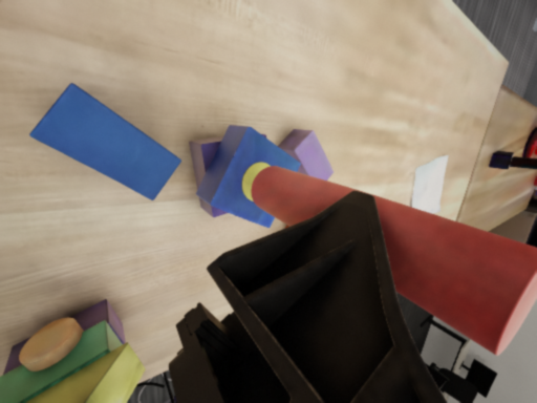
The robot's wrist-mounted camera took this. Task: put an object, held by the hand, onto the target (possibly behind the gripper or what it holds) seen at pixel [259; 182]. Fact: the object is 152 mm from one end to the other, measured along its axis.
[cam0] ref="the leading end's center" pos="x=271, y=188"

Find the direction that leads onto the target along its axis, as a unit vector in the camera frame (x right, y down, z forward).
[-0.57, -0.28, 0.77]
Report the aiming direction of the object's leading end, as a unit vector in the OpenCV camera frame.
[-0.52, -0.29, 0.80]
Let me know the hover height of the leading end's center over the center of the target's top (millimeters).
32.6
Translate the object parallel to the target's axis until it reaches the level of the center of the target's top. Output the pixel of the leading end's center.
x=250, y=179
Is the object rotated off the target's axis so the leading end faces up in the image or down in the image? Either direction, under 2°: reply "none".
none
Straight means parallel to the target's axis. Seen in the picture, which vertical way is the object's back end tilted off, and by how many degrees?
Down, 1.6°
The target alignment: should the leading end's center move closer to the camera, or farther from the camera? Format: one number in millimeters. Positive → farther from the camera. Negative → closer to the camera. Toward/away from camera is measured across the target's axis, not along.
10.8
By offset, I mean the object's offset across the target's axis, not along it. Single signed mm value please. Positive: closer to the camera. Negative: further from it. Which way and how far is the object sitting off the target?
10.8
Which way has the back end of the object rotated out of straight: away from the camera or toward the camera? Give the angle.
Toward the camera, 3.1°
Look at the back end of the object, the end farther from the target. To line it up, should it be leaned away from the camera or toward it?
Away
